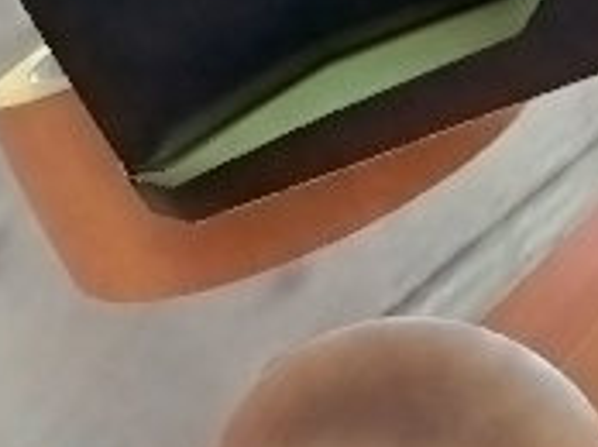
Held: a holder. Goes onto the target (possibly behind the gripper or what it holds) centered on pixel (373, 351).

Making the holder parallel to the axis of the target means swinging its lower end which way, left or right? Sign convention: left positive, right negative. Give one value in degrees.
13

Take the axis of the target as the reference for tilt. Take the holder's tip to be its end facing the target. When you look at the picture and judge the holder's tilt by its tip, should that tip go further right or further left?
The tip should go further left.

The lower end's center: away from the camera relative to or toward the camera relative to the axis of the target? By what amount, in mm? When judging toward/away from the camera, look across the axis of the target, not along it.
Away, 5 mm

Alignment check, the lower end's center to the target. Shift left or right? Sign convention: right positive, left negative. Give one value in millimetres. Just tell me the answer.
3

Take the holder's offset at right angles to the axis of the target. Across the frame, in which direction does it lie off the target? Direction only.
left
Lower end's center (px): (297, 157)
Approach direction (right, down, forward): [0.08, 0.91, 0.41]
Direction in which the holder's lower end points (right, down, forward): [0.31, 0.85, 0.43]
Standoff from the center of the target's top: 16 mm
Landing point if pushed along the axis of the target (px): (333, 332)
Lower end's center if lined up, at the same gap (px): (339, 169)
